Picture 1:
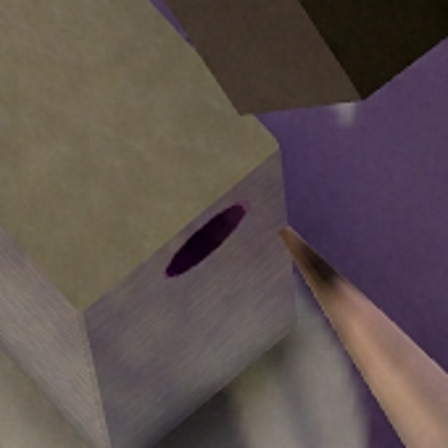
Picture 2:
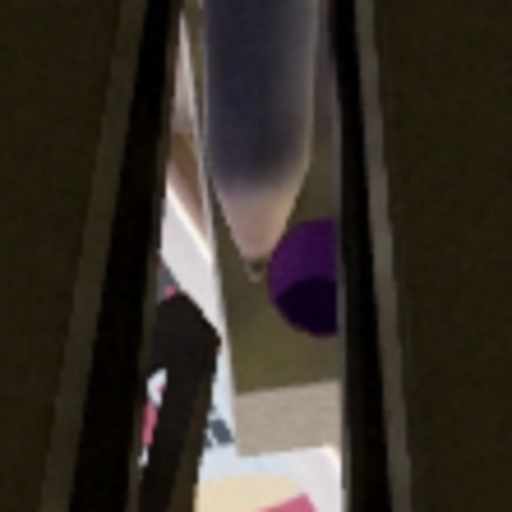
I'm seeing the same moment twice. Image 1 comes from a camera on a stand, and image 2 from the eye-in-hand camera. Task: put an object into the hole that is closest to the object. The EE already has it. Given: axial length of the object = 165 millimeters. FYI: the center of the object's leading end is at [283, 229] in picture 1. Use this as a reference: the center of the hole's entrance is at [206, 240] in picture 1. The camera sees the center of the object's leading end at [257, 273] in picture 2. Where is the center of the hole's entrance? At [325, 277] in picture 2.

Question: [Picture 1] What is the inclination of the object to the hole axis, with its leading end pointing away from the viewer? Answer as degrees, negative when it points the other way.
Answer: -11

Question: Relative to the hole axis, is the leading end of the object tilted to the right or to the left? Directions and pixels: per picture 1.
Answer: Right

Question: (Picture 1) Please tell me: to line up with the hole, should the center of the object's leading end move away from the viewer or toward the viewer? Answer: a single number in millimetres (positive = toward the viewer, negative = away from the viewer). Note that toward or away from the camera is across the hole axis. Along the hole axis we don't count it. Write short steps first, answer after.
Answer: Leading end at [283, 229], hole at [206, 240]
Gap along the axis ≈ 3.2 mm
Pushed straight in, it lands at [256, 200]
Its miss has a component of 4.0 px away from the viewer
Scale that way ≈ 3.05 px/mm
Offset = 4.0 / 3.05 = 1.3 mm
=> 1.3
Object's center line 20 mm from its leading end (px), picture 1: [439, 423]
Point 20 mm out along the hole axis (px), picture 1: [370, 421]
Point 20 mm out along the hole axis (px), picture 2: [333, 227]
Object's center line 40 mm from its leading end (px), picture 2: [257, 38]
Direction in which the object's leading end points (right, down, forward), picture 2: [0.02, 0.56, 0.83]
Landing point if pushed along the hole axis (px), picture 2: [257, 281]

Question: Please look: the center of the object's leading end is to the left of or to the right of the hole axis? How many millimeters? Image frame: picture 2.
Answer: Left, 5.3 mm

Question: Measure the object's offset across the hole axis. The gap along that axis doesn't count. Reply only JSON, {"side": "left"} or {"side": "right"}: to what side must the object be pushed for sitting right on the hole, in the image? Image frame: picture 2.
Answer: {"side": "right"}
